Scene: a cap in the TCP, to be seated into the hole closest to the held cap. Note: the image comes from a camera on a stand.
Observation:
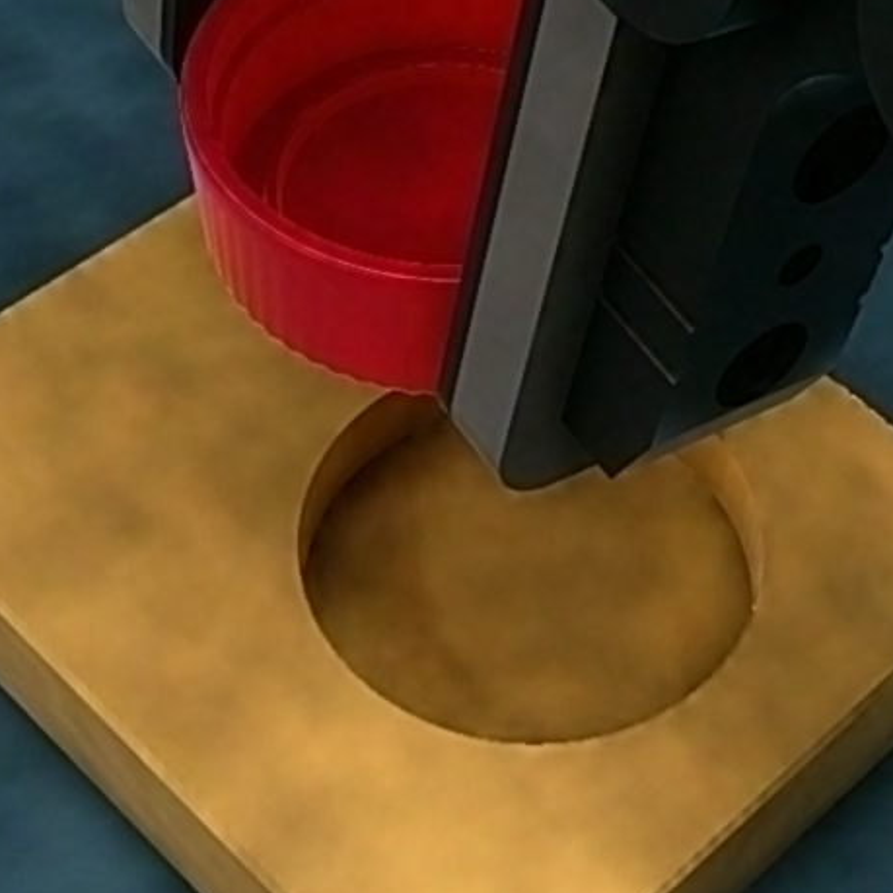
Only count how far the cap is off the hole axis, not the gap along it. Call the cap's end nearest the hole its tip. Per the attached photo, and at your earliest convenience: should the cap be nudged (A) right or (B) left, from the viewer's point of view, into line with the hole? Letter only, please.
A
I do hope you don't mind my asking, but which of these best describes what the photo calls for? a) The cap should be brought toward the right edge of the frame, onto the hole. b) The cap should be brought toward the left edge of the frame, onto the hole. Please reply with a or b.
a
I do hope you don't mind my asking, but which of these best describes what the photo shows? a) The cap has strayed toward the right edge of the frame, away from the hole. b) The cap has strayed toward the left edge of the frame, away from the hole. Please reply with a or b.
b
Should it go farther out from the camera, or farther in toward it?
Farther in toward the camera, 5.6 mm.
